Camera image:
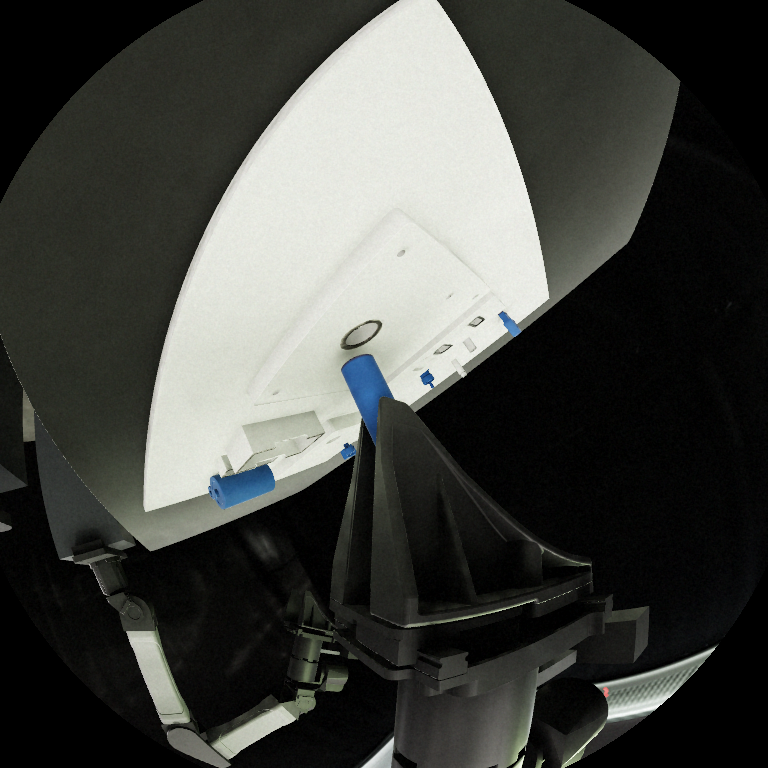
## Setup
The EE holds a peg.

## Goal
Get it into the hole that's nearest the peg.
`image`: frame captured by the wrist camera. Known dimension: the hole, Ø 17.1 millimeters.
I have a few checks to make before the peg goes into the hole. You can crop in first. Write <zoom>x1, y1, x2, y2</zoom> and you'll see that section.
<zoom>260, 310, 380, 430</zoom>
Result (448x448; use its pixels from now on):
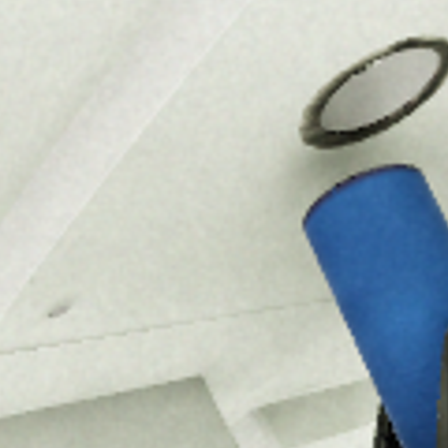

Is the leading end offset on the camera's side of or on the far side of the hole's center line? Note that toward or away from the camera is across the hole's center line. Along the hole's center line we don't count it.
camera's side

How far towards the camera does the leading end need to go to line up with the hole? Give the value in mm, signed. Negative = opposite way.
-3.8

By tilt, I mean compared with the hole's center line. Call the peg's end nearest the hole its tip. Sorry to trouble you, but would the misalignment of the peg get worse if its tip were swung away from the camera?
Yes

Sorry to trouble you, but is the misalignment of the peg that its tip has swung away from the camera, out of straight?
Yes

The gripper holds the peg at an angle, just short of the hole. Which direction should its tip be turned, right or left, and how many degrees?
Left, 5 degrees

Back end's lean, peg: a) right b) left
b

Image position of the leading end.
[361, 199]

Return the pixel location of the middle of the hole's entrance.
[381, 93]

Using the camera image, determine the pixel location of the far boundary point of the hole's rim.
[393, 117]

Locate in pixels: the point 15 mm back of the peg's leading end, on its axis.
[414, 309]

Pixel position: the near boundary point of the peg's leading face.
[345, 176]

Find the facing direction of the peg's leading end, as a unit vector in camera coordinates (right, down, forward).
[-0.43, -0.85, 0.30]

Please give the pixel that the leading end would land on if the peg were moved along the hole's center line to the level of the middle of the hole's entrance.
[314, 118]
